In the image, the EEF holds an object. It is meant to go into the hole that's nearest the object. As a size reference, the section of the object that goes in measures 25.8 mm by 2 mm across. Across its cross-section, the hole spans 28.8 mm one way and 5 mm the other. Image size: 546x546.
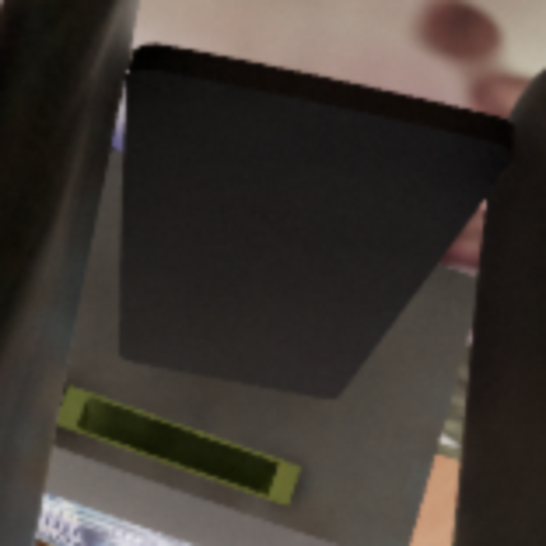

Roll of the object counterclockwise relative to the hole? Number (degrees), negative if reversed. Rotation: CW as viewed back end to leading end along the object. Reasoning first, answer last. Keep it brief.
Across its leading end, its midline runs from [122, 352] to [336, 393]
Matched to the hole, that would run from [127, 337] to [332, 409]
So it's rolled about 9° counterclockwise
=> 9

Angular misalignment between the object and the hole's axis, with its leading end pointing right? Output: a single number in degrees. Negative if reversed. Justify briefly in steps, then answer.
Leading end at [230, 373]
50 mm back along its center line: [291, 199]
If it were straight, that would be at [300, 184]
The difference has a component of 9.6 px left
At about 12.93 px/mm, that's 9.6 / 12.93 = 0.7 mm
Its back end leans asin(0.7 / 50) = 1° that way, so its leading end points right
=> 1

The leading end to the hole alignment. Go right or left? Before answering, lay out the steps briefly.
Leading end at [230, 373], hole at [177, 445]
Gap along the axis ≈ 30.8 mm
Pushed straight in, it lands at [206, 435]
Its miss has a component of 28.9 px right
Scale that way ≈ 7.04 px/mm
Offset = 28.9 / 7.04 = 4.1 mm
=> Left

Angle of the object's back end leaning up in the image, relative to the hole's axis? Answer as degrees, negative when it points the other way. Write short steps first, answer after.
Leading end at [230, 373]
50 mm back along its center line: [291, 199]
If it were straight, that would be at [300, 184]
The difference has a component of 14.7 px down in the image
At about 11.75 px/mm, that's 14.7 / 11.75 = 1.3 mm
Its back end leans asin(1.3 / 50) = 1° that way, so its leading end points up in the image
=> -1

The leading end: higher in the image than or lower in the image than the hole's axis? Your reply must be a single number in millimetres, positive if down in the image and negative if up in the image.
-1.5

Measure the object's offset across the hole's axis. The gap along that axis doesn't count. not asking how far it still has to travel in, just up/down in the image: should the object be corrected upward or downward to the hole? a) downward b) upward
a

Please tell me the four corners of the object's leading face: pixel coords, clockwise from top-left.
[124, 344], [337, 385], [335, 401], [121, 361]

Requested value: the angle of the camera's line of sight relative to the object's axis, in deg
16°

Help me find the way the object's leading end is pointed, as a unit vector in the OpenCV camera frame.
[-0.10, 0.28, 0.95]

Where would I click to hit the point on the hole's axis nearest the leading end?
[194, 384]
